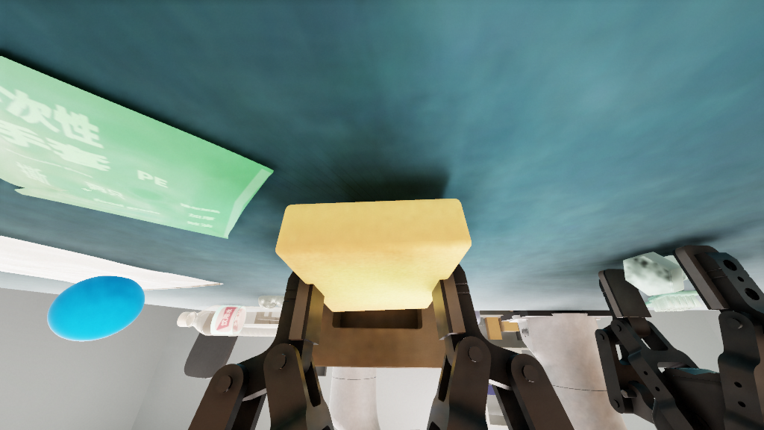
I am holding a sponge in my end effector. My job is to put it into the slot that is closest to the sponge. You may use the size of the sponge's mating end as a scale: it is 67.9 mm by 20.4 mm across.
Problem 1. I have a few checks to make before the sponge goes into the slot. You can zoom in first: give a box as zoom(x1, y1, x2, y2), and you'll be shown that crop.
zoom(310, 180, 480, 350)
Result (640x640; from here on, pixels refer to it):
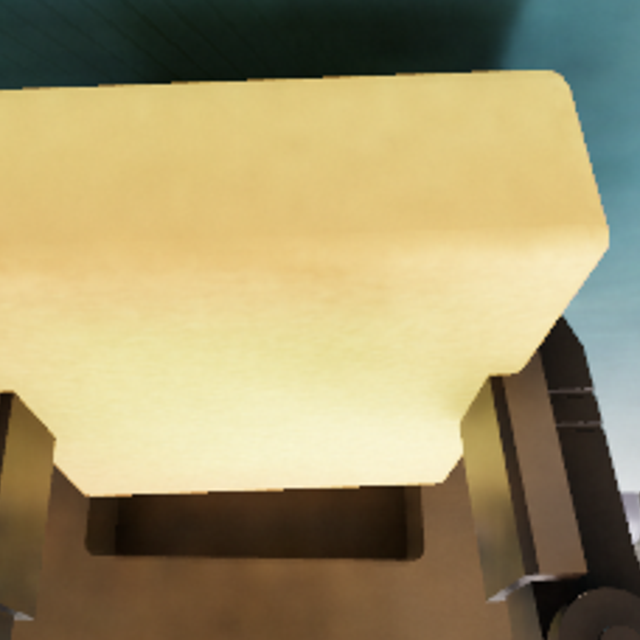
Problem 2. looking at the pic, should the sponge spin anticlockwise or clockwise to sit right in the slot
clockwise
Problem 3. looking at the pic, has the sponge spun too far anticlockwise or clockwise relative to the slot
anticlockwise
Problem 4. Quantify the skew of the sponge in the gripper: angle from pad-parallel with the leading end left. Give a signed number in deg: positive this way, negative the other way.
-1
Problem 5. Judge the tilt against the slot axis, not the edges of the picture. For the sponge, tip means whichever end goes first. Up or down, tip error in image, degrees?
Down 5°
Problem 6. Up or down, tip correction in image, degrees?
Up 5°
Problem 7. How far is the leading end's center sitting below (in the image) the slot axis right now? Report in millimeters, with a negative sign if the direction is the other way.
-7.9
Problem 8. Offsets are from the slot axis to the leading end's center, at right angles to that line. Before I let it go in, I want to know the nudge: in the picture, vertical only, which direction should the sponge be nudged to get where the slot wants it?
Down
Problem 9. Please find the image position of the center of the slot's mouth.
(254, 494)
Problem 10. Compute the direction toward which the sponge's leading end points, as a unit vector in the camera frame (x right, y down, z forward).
[0.03, 0.55, 0.83]
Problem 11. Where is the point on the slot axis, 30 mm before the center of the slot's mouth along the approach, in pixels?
(246, 479)
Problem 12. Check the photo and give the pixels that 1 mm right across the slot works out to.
4.6
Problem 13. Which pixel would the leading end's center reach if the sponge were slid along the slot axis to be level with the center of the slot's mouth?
(268, 456)
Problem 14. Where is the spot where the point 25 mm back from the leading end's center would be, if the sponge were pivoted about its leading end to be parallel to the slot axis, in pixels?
(256, 410)
